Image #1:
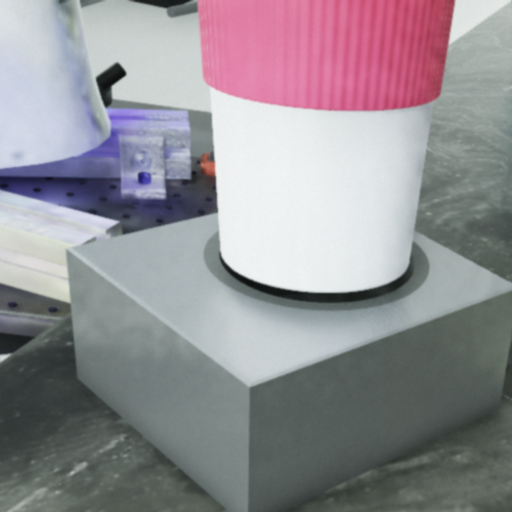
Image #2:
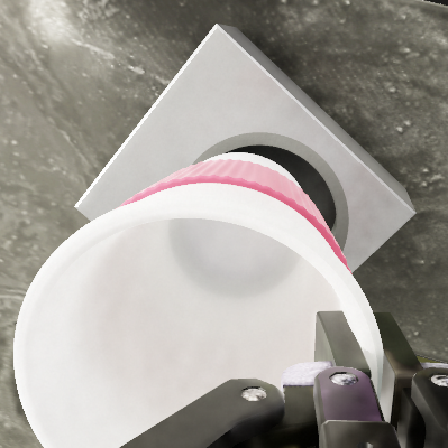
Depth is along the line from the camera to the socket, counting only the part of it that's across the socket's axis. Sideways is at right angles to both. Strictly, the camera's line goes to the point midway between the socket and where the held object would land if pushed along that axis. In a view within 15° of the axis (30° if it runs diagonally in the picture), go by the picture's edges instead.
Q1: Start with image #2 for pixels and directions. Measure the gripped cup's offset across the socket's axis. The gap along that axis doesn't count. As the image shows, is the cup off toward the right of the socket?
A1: No
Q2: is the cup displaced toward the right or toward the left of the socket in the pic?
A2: toward the left
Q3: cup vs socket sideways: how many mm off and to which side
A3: 8 mm, left
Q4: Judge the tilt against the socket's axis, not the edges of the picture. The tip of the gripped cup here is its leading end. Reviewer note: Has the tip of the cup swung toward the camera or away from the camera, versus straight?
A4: The tip has swung 3.1° away from the camera.
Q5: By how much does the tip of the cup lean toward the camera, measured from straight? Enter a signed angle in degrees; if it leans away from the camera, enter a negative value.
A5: -3.1°
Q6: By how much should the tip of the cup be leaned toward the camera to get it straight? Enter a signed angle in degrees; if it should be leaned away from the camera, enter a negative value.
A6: 3.1°
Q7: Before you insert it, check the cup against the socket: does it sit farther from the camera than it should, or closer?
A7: Farther
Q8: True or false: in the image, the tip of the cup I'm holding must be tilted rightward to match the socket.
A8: True
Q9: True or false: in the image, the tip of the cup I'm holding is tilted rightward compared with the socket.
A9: False
